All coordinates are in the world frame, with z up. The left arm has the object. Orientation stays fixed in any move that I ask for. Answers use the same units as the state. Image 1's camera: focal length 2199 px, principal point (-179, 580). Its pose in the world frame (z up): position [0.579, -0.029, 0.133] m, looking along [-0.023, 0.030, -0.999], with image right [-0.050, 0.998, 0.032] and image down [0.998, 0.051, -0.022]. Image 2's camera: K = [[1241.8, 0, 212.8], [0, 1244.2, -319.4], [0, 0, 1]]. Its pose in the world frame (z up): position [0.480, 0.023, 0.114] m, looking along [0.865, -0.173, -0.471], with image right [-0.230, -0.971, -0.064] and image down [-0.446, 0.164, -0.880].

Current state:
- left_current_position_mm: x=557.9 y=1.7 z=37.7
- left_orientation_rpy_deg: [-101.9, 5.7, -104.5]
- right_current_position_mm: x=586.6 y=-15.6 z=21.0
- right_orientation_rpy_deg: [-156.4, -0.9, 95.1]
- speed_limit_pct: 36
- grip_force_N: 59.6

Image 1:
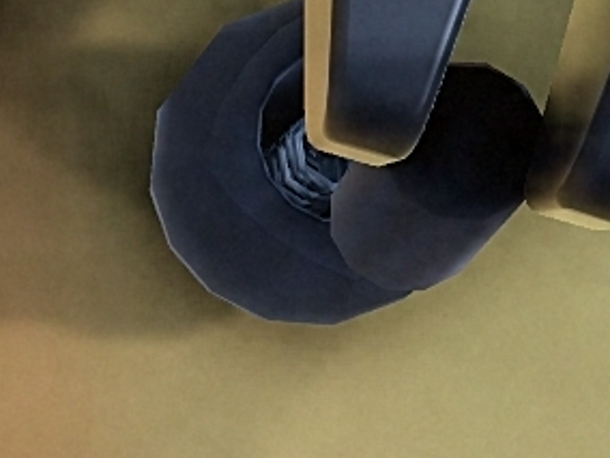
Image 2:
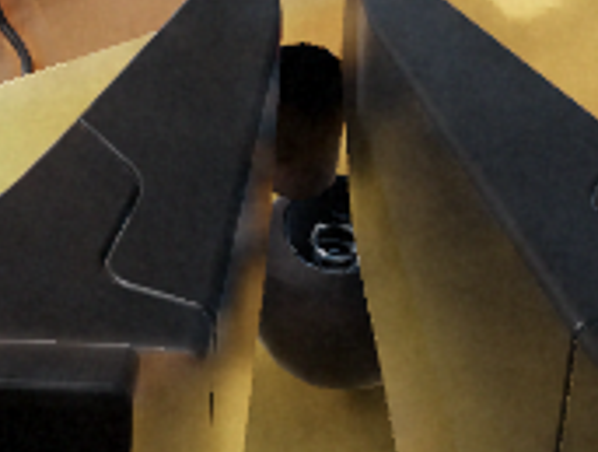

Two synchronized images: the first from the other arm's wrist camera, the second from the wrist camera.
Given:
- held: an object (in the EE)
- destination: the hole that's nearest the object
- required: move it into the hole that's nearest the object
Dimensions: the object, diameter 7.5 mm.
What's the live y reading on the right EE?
-15.6
